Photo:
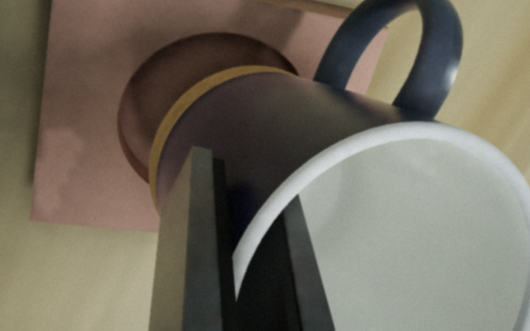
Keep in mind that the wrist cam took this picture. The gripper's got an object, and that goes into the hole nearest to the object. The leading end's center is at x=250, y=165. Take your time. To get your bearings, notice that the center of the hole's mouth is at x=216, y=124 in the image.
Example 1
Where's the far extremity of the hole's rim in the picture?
x=235, y=200

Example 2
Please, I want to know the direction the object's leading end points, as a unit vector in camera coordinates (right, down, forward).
[-0.32, -0.17, 0.93]

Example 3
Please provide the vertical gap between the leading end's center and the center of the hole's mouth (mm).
20.0 mm

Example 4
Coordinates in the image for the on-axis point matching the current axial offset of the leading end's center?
x=221, y=149

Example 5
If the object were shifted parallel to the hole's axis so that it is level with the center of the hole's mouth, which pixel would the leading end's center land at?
x=242, y=139

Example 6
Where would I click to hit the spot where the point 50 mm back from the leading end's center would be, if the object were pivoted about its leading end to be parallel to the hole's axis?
x=275, y=254

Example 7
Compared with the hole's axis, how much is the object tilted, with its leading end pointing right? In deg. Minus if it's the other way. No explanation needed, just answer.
-12

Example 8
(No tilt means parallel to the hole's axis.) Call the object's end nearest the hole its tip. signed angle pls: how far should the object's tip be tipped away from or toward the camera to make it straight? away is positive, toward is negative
-12°

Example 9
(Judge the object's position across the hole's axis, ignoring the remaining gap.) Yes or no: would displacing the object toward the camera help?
Yes

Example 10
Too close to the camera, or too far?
Too far.
